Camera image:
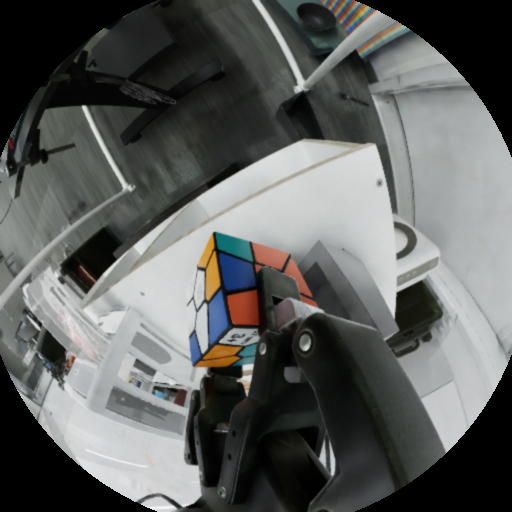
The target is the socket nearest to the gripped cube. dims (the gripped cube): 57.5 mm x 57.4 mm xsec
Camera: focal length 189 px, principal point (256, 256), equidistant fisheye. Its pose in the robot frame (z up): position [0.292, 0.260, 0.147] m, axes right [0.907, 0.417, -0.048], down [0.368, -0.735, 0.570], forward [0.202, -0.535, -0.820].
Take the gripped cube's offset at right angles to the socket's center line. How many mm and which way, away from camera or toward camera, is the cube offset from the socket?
3.3 mm away from the camera.
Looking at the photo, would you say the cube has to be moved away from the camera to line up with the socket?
No
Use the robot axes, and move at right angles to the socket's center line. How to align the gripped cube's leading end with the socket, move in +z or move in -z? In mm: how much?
6.5 mm +z
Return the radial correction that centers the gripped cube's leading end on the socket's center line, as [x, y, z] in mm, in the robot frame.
[2.4, -0.7, 6.5]
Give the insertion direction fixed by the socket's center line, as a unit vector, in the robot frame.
[0.93, -0.08, -0.35]
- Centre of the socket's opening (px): (307, 318)
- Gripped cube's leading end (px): (280, 309)
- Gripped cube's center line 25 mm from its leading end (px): (250, 307)
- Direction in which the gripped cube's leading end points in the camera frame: [0.83, 0.21, 0.52]
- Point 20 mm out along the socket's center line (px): (288, 318)
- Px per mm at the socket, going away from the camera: 1.0
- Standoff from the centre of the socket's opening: 24.2 mm
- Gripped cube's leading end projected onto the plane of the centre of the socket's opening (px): (304, 310)
